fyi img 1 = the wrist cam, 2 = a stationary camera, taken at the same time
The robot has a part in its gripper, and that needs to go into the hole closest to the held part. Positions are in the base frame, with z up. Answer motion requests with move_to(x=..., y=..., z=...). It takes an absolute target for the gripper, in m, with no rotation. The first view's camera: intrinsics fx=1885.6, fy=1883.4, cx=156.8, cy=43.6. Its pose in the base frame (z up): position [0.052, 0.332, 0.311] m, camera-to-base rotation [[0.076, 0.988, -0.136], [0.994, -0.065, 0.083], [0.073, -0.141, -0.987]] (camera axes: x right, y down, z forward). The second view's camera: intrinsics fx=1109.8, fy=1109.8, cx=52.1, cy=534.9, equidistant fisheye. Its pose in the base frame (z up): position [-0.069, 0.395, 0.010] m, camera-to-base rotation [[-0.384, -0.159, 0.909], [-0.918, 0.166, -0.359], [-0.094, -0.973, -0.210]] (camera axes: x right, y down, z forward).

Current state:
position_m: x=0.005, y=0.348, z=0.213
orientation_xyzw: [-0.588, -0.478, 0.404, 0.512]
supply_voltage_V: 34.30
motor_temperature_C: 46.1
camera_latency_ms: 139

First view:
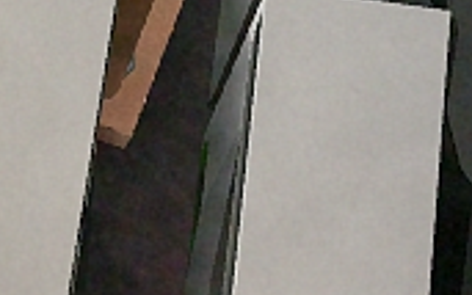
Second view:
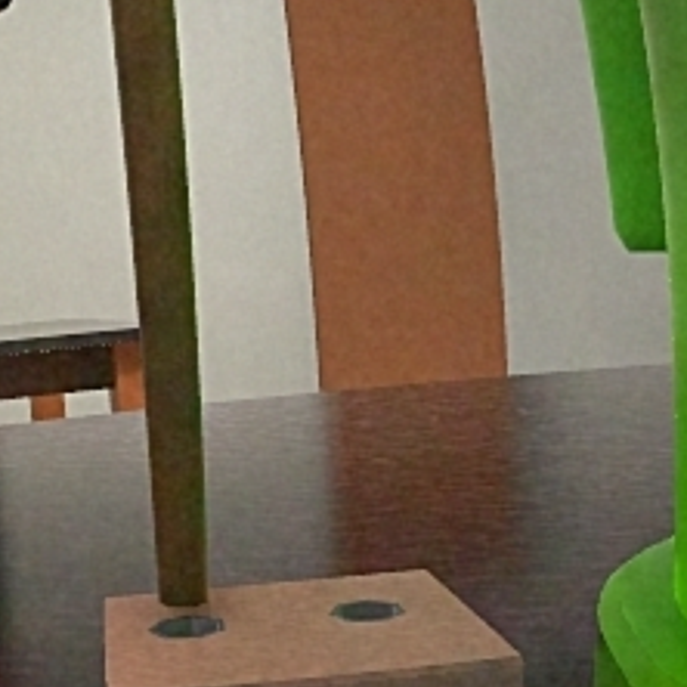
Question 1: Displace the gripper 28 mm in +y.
move_to(x=0.005, y=0.376, z=0.213)
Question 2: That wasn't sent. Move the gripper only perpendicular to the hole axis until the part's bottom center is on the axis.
move_to(x=0.000, y=0.350, z=0.213)
